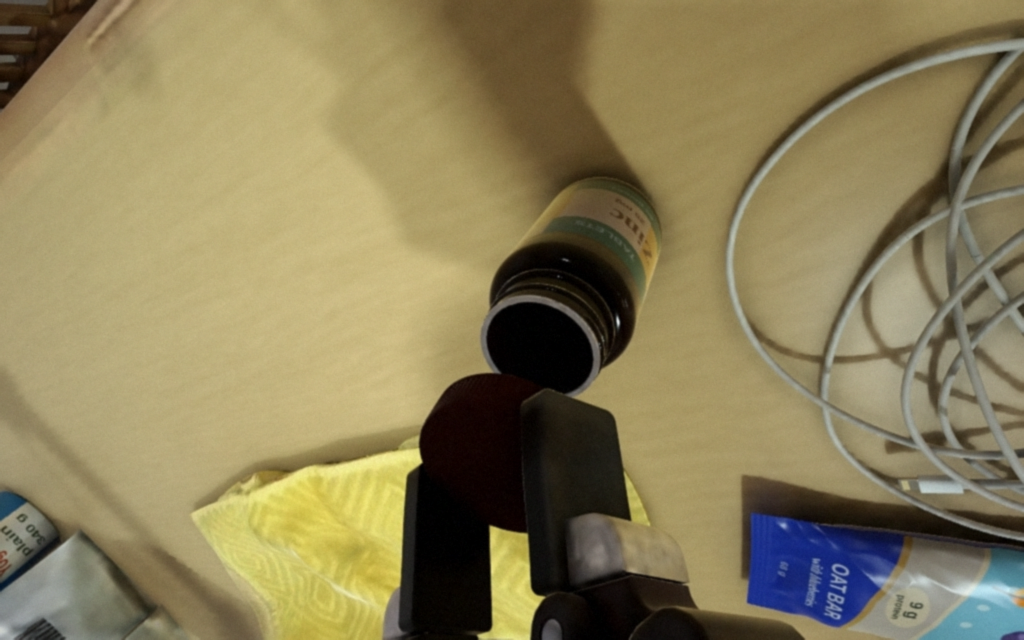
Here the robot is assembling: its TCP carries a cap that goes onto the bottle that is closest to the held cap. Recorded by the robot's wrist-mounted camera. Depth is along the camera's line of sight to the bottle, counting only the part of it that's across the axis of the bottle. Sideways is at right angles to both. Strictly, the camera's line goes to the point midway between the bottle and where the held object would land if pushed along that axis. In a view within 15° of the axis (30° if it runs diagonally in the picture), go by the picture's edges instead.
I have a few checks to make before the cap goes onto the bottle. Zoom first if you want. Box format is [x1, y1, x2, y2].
[380, 220, 720, 560]
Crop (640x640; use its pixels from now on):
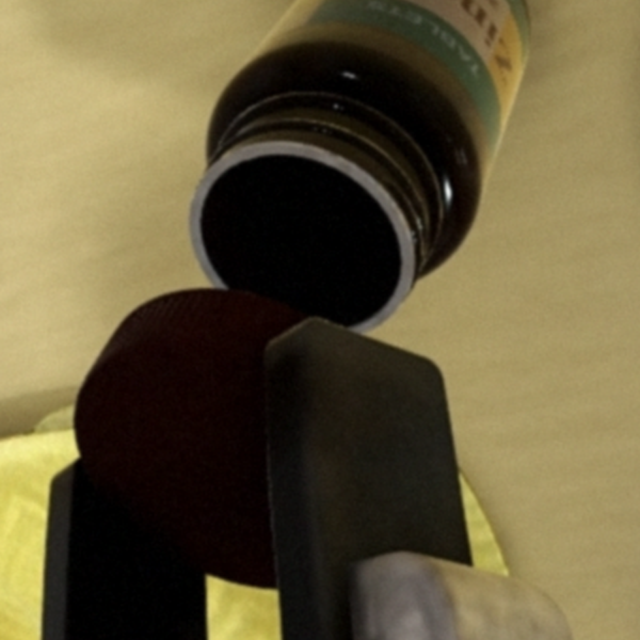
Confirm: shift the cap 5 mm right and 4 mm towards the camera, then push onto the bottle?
No. That move goes the wrong way. Move the cap 5 mm left and 4 mm towards the camera. Then push it straight on.
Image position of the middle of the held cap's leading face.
(249, 416)
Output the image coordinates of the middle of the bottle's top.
(296, 247)
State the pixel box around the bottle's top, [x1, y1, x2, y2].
[187, 143, 413, 342]
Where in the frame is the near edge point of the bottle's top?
(342, 158)
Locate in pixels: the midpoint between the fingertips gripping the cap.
(228, 411)
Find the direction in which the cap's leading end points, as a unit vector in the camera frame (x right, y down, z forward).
[0.35, -0.52, 0.78]
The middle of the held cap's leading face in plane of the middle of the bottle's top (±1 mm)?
no
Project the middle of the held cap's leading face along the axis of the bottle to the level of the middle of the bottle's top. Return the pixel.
(316, 283)
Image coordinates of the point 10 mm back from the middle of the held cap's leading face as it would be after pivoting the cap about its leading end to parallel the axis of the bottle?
(222, 472)
